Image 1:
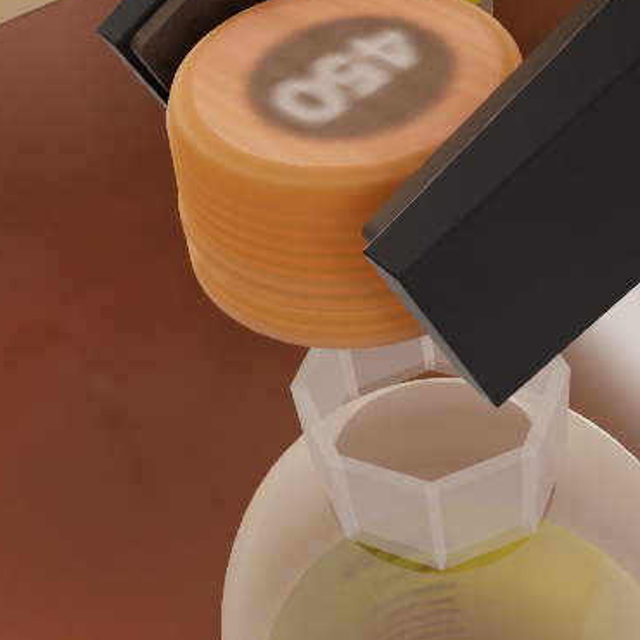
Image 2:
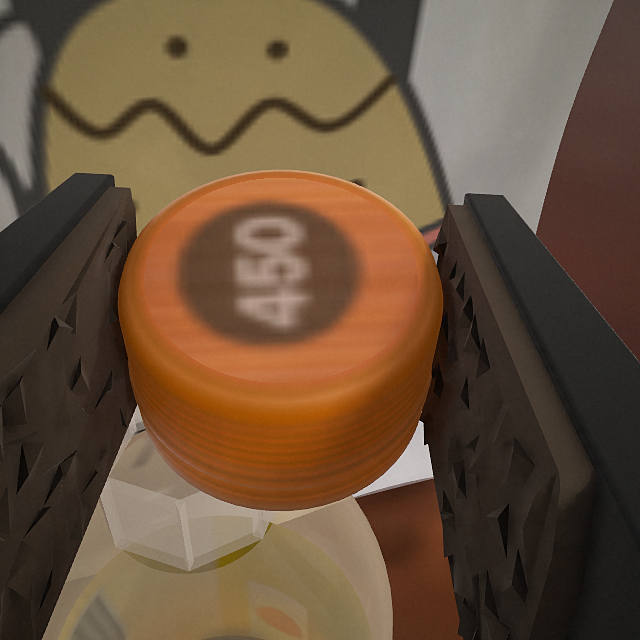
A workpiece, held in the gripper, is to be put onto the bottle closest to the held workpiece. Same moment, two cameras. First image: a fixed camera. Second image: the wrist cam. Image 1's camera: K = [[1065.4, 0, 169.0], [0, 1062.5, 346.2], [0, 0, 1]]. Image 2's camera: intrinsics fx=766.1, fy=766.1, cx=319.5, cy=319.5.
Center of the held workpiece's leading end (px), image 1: (350, 230)
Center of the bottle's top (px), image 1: (425, 377)
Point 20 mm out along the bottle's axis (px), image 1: (407, 238)
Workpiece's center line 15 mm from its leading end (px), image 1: (342, 105)
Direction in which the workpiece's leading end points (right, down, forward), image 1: [0.17, 0.65, 0.74]
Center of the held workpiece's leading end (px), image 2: (282, 380)
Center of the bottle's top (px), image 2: (183, 415)
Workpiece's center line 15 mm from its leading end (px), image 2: (282, 295)
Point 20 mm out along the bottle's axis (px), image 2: (168, 301)
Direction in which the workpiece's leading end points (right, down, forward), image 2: [-0.04, 0.62, 0.79]
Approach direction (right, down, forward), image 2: [-0.05, 0.69, 0.72]
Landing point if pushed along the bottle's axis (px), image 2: (281, 434)
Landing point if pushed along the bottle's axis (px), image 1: (362, 298)
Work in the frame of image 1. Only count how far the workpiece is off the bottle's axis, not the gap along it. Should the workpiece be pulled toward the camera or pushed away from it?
pulled
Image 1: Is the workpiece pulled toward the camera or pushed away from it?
pushed
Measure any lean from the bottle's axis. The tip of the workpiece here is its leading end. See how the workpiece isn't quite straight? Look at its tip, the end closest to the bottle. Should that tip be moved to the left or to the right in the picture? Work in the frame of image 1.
Right
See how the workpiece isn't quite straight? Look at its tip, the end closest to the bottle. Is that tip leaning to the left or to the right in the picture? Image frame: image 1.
Left
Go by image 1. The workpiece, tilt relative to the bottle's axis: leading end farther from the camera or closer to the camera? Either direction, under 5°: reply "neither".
neither
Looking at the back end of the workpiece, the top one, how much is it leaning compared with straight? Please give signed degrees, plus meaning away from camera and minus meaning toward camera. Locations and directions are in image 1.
+2°
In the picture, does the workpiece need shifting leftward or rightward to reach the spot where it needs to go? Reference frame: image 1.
It needs shifting rightward.
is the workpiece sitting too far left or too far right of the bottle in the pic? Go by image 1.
too far left
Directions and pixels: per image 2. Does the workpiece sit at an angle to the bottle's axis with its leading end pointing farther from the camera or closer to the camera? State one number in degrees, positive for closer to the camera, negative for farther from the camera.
-5
